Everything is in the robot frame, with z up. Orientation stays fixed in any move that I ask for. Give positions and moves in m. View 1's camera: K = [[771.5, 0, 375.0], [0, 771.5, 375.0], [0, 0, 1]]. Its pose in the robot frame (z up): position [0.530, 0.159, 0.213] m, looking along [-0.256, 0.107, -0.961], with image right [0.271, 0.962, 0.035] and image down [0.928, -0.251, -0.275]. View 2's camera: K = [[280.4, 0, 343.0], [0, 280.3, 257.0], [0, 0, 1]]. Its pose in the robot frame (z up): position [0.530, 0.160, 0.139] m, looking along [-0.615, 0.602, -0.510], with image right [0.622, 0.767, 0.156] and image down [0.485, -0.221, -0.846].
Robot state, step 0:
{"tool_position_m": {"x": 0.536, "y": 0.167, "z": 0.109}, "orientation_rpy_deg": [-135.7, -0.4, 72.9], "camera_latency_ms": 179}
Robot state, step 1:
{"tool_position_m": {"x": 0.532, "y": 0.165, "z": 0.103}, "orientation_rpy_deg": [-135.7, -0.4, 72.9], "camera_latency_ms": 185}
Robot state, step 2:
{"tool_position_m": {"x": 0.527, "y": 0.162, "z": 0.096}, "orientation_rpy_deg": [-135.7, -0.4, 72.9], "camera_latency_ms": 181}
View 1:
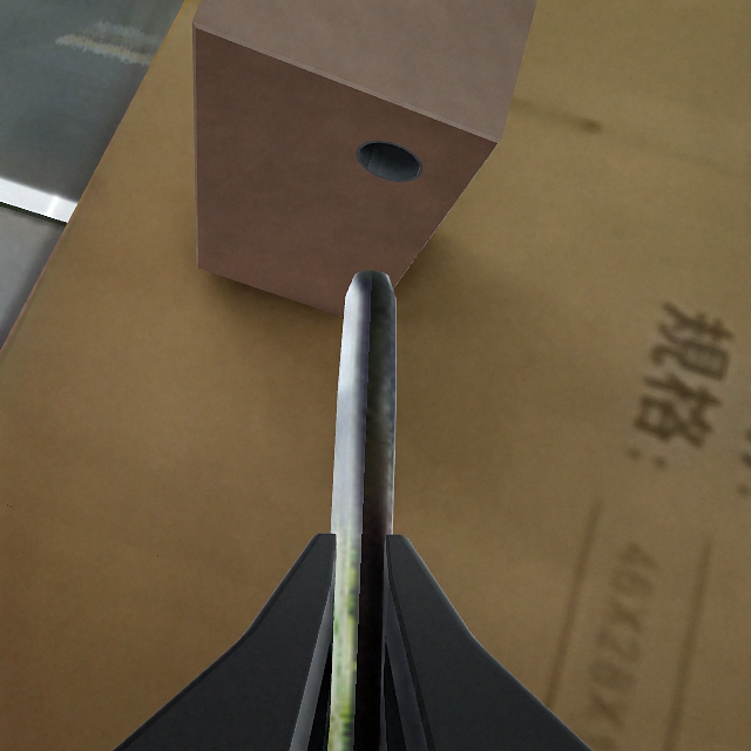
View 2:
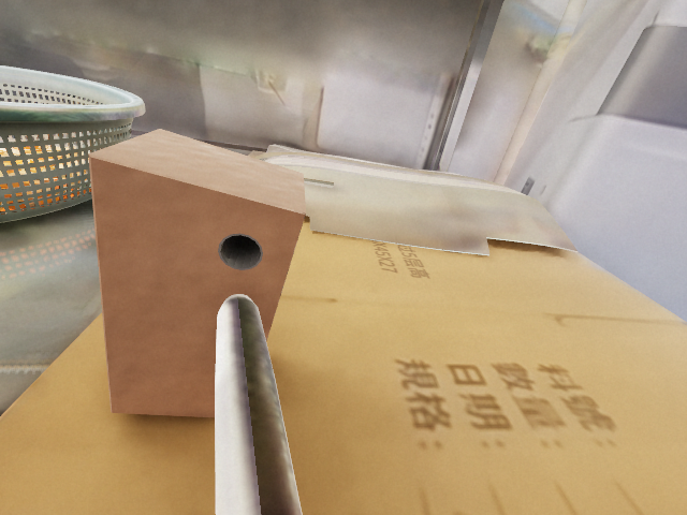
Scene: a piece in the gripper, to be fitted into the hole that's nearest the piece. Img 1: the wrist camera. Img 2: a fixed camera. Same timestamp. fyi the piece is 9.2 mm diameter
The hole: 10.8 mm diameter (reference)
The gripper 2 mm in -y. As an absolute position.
{"x": 0.527, "y": 0.160, "z": 0.096}

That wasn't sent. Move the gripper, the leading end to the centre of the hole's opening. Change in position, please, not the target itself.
{"x": -0.020, "y": 0.009, "z": 0.000}
